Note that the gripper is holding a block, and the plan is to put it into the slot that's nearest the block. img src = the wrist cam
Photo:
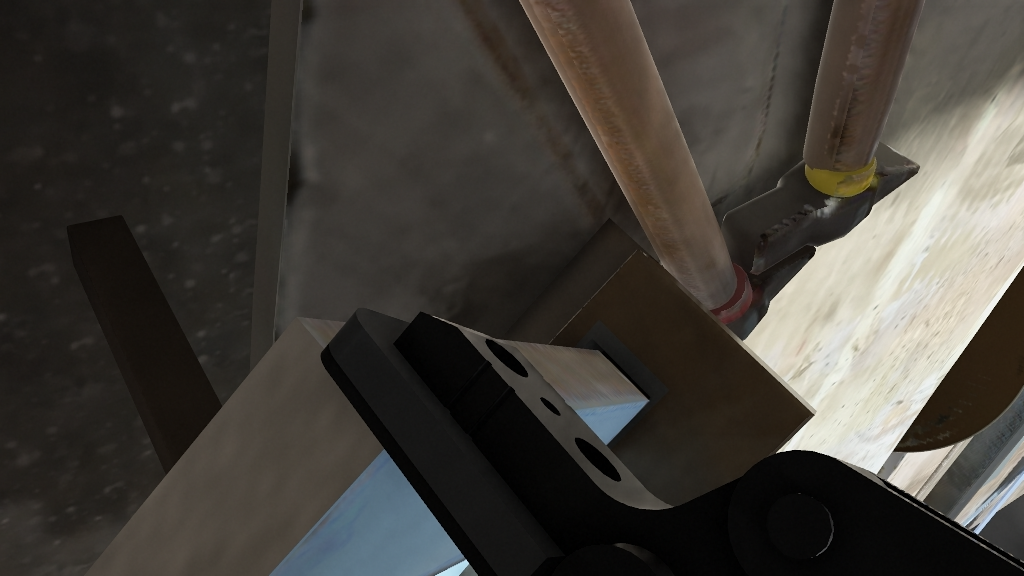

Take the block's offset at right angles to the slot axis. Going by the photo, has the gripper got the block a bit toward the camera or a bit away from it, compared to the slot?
A bit toward the camera, 4 mm.
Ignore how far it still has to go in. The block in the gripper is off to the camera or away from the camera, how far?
To the camera, 4 mm.
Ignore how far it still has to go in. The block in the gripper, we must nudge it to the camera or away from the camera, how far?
Away from the camera, 4 mm.
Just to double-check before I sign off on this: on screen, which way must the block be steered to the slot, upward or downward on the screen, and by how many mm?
Upward, 2 mm
